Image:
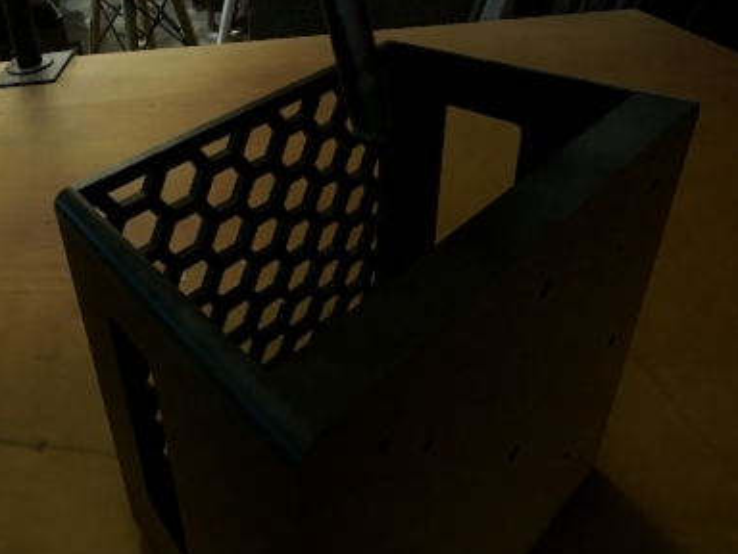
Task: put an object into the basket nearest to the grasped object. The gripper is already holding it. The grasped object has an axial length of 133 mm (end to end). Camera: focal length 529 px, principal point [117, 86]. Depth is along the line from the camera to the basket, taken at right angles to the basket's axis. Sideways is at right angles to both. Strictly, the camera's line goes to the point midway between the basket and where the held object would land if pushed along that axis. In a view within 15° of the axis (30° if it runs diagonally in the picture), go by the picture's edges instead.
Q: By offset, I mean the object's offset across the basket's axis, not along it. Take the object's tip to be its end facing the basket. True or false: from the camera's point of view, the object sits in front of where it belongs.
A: False
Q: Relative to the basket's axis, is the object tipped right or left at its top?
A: Left
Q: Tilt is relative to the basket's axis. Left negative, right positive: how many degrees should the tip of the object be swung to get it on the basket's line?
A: -10°
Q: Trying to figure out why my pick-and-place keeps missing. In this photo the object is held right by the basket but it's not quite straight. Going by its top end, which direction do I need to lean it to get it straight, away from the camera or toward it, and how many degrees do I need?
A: Away from the camera, 10°
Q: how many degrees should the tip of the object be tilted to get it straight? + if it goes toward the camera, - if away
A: +10°
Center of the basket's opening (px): [354, 142]
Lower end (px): [372, 130]
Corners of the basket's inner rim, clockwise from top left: [75, 191], [392, 42], [636, 92], [267, 375]
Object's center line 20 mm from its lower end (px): [357, 62]
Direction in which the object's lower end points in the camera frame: [0.38, 0.81, 0.44]
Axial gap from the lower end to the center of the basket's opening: 2.4 mm
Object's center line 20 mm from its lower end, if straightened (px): [374, 54]
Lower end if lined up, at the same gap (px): [355, 133]
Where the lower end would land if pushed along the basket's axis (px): [372, 139]
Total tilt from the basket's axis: 14 degrees
